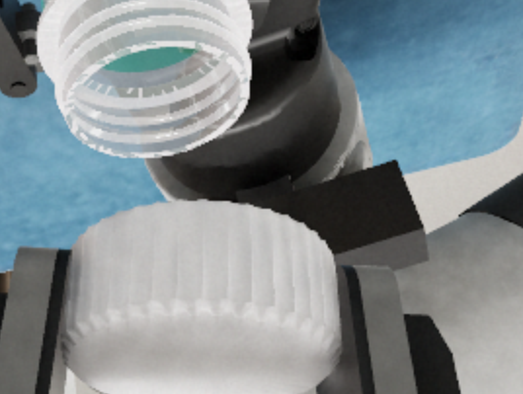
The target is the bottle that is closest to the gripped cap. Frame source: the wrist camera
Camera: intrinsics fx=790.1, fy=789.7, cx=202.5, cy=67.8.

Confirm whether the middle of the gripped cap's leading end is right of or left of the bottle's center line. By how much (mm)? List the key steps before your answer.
Leading end at (201, 266), bottle at (158, 104)
Gap along the axis ≈ 29.0 mm
Pushed straight on, it lands at (168, 104)
Its miss has a component of 9.2 px right
Scale that way ≈ 6.17 px/mm
Offset = 9.2 / 6.17 = 1.5 mm
Answer: 1.5 mm right

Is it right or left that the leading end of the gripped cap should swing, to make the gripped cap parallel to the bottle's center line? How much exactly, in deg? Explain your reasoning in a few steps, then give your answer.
Leading end at (201, 266)
10 mm back along its center line: (199, 337)
If it were straight, that would be at (215, 336)
The difference has a component of 15.3 px left
At about 7.64 px/mm, that's 15.3 / 7.64 = 2.0 mm
Its tail end leans asin(2.0 / 10) = 12° that way, so its leading end points right
Answer: 12° left

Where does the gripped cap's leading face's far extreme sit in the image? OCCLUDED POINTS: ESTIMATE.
(210, 320)

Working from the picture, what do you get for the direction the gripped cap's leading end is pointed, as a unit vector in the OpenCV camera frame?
[0.01, -0.76, 0.65]

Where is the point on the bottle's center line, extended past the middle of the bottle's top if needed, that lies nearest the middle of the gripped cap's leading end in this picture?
(190, 267)
